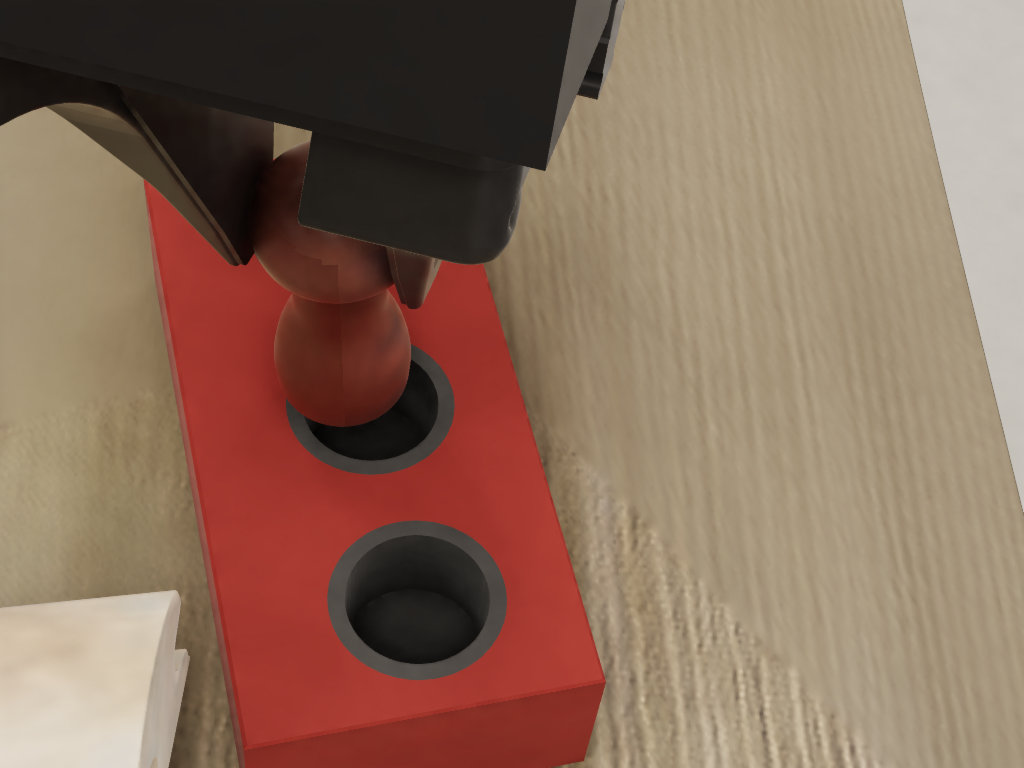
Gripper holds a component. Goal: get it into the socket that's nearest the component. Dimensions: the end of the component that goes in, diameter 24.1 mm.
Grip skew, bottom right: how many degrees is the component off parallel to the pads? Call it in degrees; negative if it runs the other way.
0
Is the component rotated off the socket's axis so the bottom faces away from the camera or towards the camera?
Away
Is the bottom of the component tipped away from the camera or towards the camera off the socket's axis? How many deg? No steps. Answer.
Away, 6°
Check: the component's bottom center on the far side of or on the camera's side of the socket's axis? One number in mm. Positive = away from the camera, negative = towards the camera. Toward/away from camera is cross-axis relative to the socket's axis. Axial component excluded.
1
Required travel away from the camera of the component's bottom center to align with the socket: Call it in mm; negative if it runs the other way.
-1
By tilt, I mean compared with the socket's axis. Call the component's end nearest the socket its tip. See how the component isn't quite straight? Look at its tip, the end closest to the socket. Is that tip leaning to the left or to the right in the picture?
Right
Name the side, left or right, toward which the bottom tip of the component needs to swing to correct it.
left
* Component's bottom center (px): [343, 370]
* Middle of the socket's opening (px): [370, 403]
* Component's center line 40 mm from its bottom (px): [337, 249]
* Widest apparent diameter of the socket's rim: 136 px
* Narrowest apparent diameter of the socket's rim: 112 px
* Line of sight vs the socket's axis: 34°
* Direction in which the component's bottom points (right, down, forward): [-0.05, 0.48, 0.87]
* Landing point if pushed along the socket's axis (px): [343, 396]
